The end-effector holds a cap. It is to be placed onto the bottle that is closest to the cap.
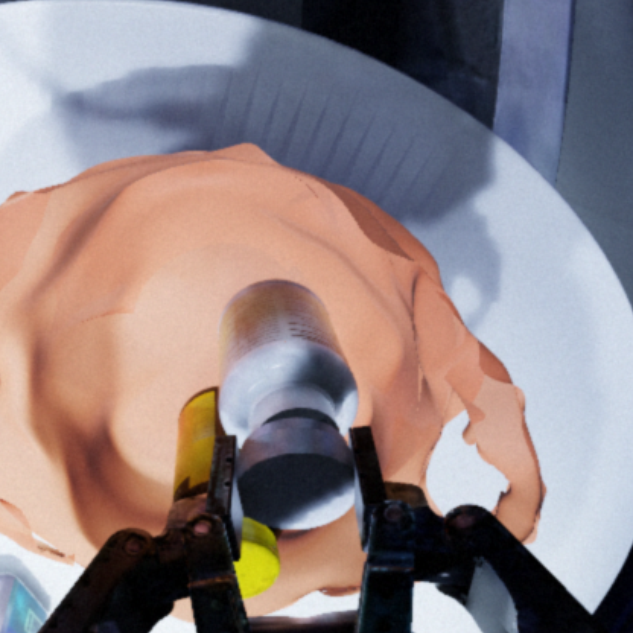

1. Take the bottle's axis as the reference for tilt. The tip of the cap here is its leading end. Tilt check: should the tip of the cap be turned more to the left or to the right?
left
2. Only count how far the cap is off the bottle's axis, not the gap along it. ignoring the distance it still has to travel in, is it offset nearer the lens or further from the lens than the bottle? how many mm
nearer the lens, 6.1 mm
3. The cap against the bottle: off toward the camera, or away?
toward the camera
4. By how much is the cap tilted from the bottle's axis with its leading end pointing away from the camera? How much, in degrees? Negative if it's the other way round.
-7
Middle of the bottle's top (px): [297, 444]
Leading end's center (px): [294, 456]
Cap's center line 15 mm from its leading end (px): [296, 491]
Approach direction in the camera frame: [-0.12, -0.43, 0.89]
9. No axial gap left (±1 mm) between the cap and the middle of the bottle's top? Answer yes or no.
No
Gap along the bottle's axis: 14.0 mm
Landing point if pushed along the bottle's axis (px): [289, 431]
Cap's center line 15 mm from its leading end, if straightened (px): [300, 486]
